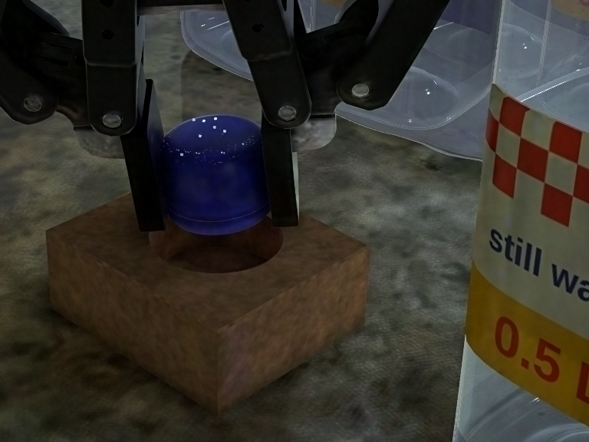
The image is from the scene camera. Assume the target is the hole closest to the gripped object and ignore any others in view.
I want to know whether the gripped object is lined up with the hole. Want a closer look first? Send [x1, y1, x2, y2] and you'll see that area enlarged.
[90, 70, 360, 340]
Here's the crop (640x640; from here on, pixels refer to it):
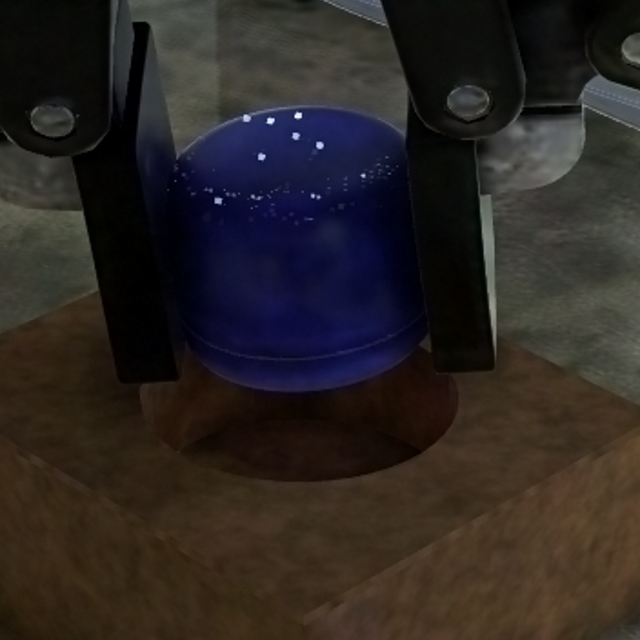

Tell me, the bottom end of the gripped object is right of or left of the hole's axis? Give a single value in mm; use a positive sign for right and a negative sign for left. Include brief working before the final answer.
Bottom at x=311, y=330, hole at x=299, y=395
Gap along the axis ≈ 4.8 mm
Pushed straight in, it lands at x=310, y=365
Its miss has a component of 11.3 px right
Scale that way ≈ 8.65 px/mm
Offset = 11.3 / 8.65 = 1.3 mm
Final answer: 1.3

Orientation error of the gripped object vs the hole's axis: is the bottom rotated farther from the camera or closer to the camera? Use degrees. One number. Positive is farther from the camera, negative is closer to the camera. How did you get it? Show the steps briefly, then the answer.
If it were straight, the gripped object would be seen about 60° from end-on
It's seen about 60° from end-on
Its top leans 60 - 60 = 0°
Final answer: 0

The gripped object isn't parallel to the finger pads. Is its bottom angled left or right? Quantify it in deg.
0°

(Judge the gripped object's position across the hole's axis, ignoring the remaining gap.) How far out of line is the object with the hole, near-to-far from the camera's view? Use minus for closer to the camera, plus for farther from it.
+6.6 mm

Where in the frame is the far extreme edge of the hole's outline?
x=300, y=315

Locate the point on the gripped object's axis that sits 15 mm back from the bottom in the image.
x=299, y=217

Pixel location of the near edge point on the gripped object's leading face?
x=310, y=396

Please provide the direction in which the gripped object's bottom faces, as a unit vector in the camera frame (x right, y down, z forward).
[0.06, 0.85, 0.52]

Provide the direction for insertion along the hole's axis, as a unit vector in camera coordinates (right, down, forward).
[-0.04, 0.86, 0.51]

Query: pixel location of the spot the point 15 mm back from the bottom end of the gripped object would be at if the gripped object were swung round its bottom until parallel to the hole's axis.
x=312, y=216
